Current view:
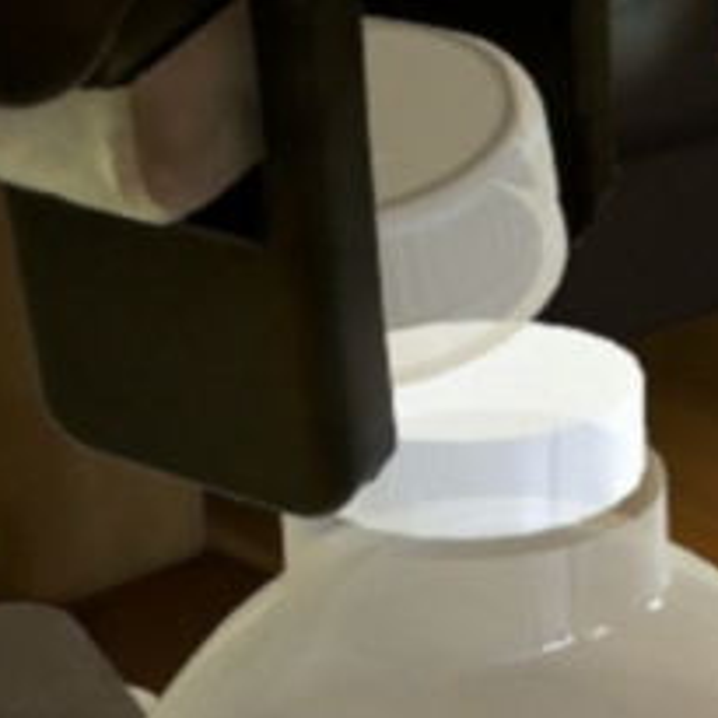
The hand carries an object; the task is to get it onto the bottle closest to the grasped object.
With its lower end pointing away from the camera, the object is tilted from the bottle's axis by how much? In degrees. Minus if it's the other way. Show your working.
If it were straight, the object would be seen about 72° from end-on
It's seen about 56° from end-on
Its back end leans 72 - 56 = 16° closer to the camera, so its lower end points farther from the camera
Answer: 16

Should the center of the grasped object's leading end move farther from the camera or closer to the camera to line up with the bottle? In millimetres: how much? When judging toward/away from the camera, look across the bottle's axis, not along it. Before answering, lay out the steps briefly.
Lower end at (352, 267), bottle at (472, 376)
Gap along the axis ≈ 6.2 mm
Pushed straight on, it lands at (357, 358)
Its miss has a component of 23.9 px farther from the camera
Scale that way ≈ 5.36 px/mm
Offset = 23.9 / 5.36 = 4.5 mm
Answer: 4.5 mm closer

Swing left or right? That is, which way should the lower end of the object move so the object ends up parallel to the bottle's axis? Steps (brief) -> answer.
Lower end at (352, 267)
10 mm back along its center line: (329, 135)
If it were straight, that would be at (343, 117)
The difference has a component of 14.0 px left
At about 16.1 px/mm, that's 14.0 / 16.1 = 0.9 mm
Its back end leans asin(0.9 / 10) = 5° that way, so its lower end points right
Answer: Left
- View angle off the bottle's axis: 69 degrees
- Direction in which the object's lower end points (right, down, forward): [0.05, 0.79, 0.61]
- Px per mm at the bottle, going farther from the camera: 5.5
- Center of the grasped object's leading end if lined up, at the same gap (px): (468, 284)
